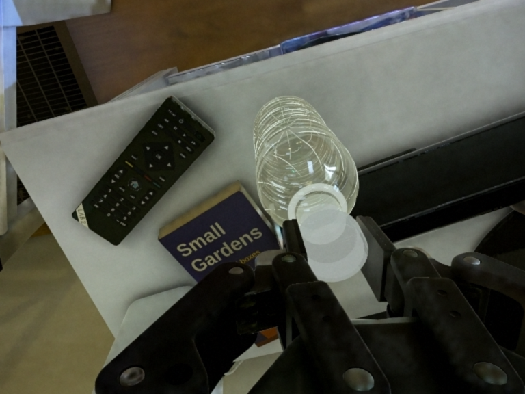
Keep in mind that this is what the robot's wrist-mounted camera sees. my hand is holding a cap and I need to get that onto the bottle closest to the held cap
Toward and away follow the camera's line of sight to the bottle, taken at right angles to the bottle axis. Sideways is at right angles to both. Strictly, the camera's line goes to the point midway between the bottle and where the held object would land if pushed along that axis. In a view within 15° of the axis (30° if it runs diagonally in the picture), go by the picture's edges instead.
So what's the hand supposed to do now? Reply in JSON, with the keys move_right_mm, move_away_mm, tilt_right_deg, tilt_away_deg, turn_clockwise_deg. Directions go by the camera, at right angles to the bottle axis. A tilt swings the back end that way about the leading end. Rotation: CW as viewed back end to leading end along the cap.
{"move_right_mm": -0.2, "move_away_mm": 5.1, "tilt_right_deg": 0, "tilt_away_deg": 4, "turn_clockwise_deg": 0}

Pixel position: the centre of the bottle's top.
(322, 224)

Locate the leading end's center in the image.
(328, 238)

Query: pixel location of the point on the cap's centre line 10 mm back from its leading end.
(332, 250)

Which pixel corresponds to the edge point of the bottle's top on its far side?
(329, 243)

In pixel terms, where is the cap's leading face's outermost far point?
(338, 264)

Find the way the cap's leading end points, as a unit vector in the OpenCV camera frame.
[-0.02, -0.38, 0.93]

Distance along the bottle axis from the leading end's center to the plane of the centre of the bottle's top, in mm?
20.8 mm

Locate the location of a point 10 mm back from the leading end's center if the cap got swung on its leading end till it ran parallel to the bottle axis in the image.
(333, 251)

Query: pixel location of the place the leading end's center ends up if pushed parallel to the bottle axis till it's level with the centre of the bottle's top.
(319, 216)
